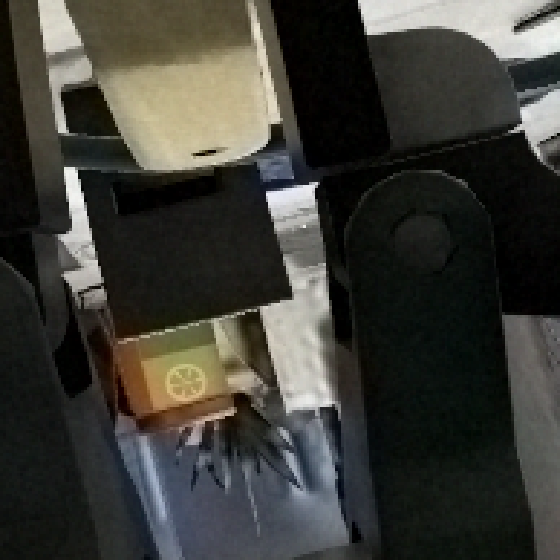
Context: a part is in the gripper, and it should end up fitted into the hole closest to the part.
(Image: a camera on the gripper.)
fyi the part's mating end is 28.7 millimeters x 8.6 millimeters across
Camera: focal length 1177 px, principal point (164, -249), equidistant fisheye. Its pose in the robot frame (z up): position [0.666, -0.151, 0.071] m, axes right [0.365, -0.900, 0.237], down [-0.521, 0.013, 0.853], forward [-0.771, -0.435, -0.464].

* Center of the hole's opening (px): (167, 186)
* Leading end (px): (205, 148)
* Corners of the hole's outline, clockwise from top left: (108, 182), (217, 157), (226, 190), (116, 216)
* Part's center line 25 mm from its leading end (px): (198, 128)
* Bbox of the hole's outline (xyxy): [108, 157, 226, 216]
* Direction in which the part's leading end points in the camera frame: [0.09, 0.49, 0.87]
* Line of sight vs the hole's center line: 7 degrees
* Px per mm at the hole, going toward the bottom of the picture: 3.7
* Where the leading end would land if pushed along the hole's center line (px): (200, 176)

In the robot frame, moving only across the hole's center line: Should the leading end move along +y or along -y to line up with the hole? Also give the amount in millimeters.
8.6 mm +y

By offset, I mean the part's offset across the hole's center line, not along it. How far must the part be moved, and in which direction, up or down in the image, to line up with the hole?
2.9 mm down

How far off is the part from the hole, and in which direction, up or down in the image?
2.9 mm up

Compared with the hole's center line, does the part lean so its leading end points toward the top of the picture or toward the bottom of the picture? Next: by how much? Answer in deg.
1 degree down

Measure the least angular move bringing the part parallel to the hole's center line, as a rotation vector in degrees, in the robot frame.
[1, -2, -4]

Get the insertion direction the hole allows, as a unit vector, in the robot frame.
[-0.92, -0.39, 0.00]

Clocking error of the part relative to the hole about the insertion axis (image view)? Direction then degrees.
CW 3 deg

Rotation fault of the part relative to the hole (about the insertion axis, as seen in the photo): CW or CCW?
CW

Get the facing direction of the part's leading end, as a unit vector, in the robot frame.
[-0.89, -0.45, 0.03]

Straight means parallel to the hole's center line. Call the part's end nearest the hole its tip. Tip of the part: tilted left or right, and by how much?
Right by 4°

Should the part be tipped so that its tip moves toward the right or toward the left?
Its tip should move toward the left.
